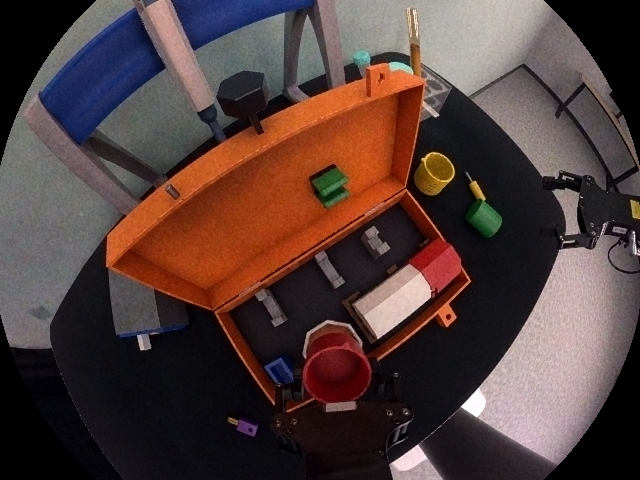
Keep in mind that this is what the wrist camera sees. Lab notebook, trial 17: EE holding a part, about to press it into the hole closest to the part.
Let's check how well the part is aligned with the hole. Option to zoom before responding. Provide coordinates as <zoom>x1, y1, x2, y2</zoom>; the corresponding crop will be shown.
<zoom>280, 290, 380, 390</zoom>
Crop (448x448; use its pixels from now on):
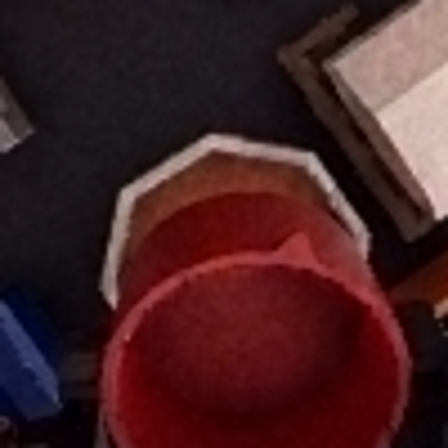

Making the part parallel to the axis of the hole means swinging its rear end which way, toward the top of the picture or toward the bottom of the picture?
Up

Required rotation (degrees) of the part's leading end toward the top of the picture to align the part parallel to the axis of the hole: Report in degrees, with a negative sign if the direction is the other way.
-6

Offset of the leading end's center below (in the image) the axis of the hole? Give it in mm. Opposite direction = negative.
0.5

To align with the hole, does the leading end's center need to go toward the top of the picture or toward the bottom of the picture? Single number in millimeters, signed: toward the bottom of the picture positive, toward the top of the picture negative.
-0.5
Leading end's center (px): (246, 309)
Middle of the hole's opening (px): (235, 265)
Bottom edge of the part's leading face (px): (244, 417)
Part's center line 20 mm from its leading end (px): (250, 344)
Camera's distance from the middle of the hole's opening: 27.1 cm
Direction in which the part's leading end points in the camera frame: [0.02, 0.14, 0.99]
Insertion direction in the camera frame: [0.02, 0.25, 0.97]
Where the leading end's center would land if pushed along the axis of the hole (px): (238, 267)
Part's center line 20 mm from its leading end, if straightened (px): (251, 334)
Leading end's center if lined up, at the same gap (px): (243, 307)
